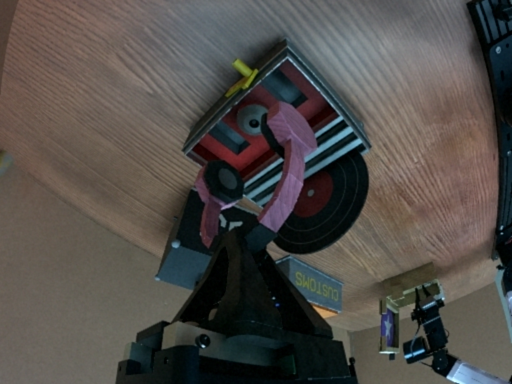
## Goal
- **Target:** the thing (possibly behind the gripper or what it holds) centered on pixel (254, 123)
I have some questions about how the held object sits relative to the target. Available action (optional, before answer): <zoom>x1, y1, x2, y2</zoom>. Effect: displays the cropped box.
<zoom>160, 70, 330, 240</zoom>
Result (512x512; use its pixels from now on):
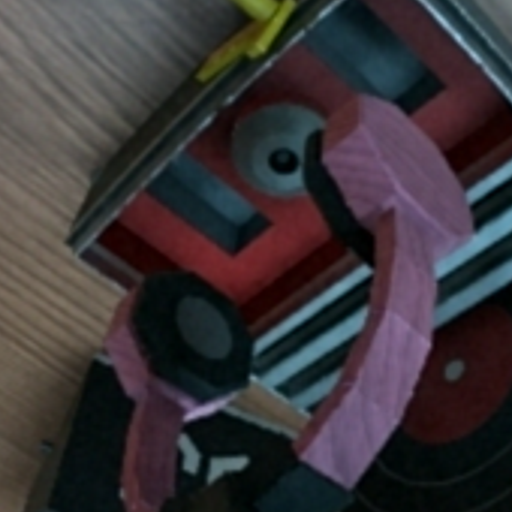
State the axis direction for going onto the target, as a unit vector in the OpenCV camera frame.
[0.07, -0.73, 0.69]
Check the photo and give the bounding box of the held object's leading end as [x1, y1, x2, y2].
[150, 98, 439, 330]
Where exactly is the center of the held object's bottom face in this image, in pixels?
(281, 227)
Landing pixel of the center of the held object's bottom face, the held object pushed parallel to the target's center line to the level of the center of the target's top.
(288, 173)
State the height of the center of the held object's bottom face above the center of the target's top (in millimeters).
32.2 mm
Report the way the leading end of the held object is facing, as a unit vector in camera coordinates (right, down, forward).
[0.08, -0.73, 0.68]
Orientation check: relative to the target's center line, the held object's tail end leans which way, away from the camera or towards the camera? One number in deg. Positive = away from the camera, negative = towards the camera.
0
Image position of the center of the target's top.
(283, 162)
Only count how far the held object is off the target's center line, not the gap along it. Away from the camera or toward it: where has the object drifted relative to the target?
Away from it
